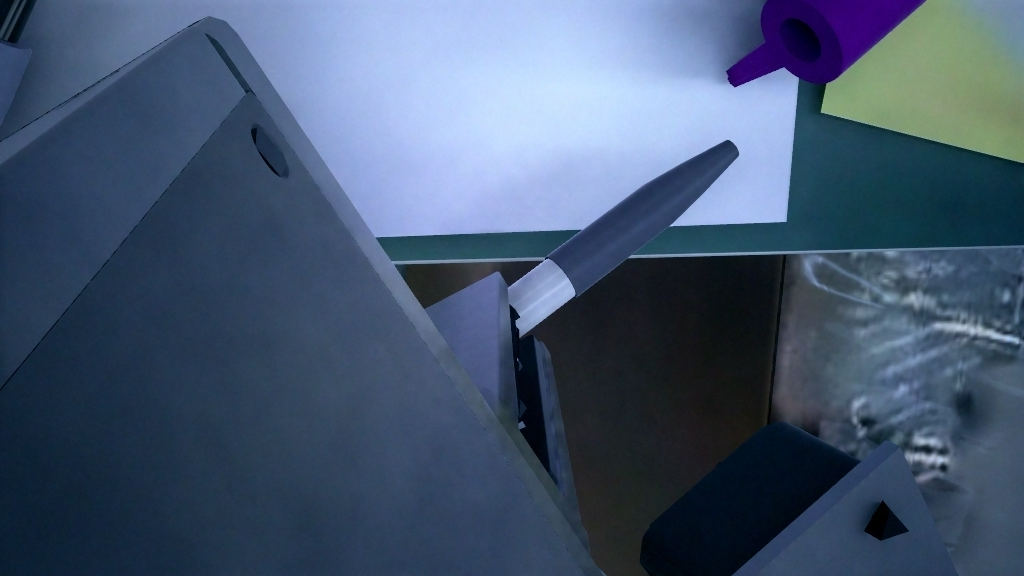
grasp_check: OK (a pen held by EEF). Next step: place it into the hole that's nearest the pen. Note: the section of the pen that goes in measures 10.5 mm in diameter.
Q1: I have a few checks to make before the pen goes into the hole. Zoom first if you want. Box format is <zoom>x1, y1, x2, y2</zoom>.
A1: <zoom>510, 0, 840, 330</zoom>
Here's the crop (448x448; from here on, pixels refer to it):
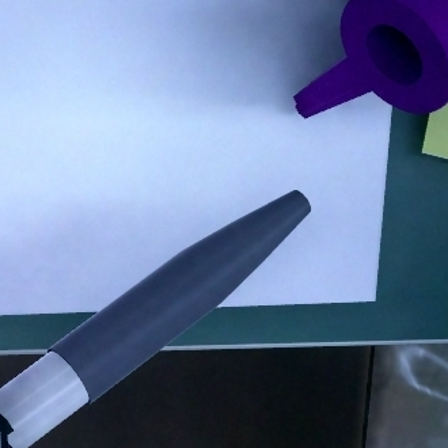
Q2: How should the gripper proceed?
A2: Swing the pen's rear end 3 degrees down in the image and 2 degrees towards the camera, pivoting on its leading end. Move the pen 8.5 mm up in the image. Then guide it straight in.
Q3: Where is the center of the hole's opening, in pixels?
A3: (394, 55)
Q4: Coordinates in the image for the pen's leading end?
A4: (302, 200)
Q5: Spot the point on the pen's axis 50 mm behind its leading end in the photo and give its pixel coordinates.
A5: (64, 380)
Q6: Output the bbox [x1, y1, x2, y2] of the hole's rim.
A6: [366, 24, 422, 85]
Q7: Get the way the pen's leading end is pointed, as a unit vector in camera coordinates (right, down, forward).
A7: [0.79, -0.59, 0.19]
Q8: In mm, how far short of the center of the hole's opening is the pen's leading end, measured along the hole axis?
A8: 30.2 mm
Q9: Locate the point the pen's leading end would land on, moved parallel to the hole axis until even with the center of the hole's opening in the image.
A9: (426, 93)
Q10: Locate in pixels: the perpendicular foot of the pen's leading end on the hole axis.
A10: (269, 160)
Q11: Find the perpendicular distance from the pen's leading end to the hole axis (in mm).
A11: 8.5 mm
